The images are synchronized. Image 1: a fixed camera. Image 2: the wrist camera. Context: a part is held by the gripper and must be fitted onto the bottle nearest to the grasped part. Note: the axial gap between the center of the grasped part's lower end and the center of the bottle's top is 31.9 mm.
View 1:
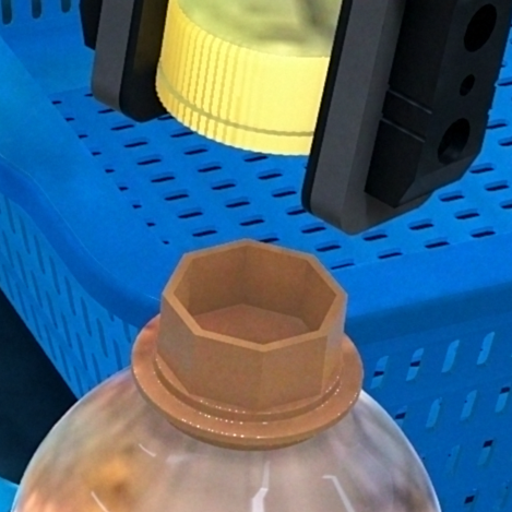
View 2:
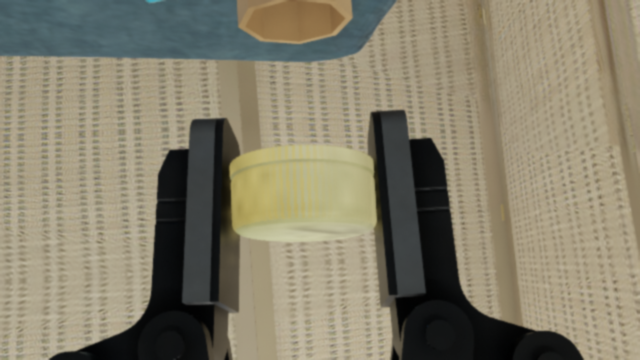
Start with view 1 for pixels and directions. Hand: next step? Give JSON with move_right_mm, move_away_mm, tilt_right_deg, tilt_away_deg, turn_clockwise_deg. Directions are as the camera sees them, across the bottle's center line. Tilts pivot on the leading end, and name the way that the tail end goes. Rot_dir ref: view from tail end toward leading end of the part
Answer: {"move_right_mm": 0.2, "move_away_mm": -0.1, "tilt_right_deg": -2, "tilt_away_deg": -5, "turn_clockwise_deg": 0}
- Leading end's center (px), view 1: (272, 96)
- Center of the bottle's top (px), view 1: (255, 293)
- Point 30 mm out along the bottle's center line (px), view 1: (272, 109)
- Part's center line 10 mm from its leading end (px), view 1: (281, 28)
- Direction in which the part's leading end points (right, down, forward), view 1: [-0.10, 0.83, 0.55]
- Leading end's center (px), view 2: (302, 165)
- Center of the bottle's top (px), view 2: (295, 22)
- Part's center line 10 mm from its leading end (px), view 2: (303, 212)
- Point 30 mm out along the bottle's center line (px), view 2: (302, 156)
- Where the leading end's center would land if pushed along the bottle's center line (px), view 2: (294, 22)
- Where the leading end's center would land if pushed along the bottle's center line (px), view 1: (253, 292)
